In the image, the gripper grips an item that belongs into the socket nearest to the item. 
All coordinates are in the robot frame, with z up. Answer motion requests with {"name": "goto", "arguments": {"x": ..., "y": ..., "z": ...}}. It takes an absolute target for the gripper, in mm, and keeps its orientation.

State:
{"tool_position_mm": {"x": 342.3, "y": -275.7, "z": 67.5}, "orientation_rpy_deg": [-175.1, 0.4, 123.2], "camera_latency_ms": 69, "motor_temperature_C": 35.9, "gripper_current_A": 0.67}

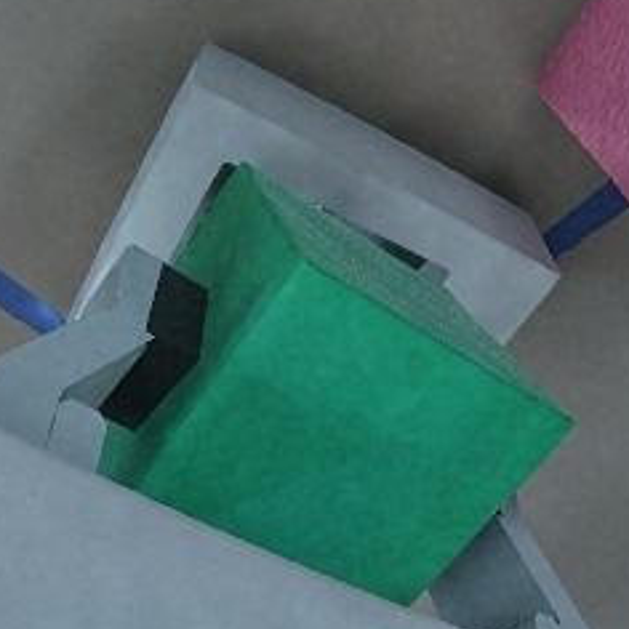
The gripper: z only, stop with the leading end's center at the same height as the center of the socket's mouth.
{"name": "goto", "arguments": {"x": 342.3, "y": -275.7, "z": 46.7}}
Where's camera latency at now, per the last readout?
69 ms
